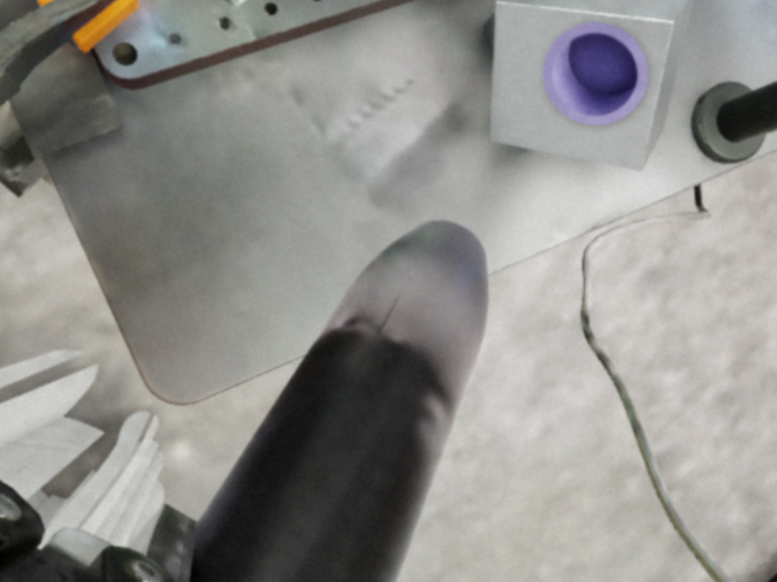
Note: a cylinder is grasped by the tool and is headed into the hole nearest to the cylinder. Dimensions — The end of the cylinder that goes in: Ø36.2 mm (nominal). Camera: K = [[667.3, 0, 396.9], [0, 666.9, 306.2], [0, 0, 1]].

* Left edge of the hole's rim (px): (553, 67)
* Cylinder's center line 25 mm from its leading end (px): (422, 302)
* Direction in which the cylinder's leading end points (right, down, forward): [0.33, -0.61, 0.72]
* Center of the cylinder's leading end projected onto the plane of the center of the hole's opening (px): (587, 72)
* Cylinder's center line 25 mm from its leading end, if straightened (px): (408, 301)
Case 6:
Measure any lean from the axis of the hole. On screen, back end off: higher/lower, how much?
Higher, 3°
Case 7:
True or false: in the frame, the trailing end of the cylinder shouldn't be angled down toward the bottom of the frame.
False
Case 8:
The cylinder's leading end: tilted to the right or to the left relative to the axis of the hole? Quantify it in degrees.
9° left
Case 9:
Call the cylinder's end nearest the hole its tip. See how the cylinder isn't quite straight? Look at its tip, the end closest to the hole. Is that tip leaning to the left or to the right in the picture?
Left
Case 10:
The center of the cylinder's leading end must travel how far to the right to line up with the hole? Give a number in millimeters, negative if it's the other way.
2.8
